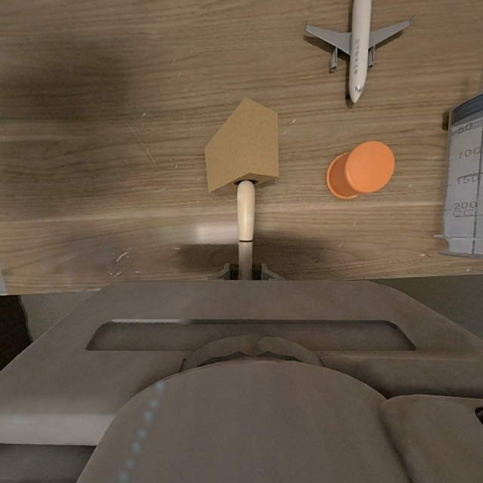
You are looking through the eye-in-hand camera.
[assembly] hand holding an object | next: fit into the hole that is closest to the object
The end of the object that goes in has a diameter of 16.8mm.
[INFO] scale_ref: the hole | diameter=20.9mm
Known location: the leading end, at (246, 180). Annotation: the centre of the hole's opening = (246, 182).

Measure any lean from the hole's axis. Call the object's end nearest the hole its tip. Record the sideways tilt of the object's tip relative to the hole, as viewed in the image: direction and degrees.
Right, 4°

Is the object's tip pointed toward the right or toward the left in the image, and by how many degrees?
Toward the right, 4°

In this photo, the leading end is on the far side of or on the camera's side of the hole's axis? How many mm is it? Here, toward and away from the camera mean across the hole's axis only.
Can't tell exactly from this view: somewhere between 27 mm to the camera's side and 9 mm to the camera's side. I'd look again from closer, or from another side.

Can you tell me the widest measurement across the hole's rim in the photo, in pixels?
21 px

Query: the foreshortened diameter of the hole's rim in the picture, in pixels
5 px

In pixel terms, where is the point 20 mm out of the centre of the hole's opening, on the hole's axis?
(247, 203)

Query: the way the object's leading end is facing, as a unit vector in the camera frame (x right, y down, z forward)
[0.01, -0.99, -0.17]

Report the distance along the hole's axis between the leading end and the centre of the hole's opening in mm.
2 mm

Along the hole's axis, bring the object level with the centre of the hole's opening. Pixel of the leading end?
(246, 179)
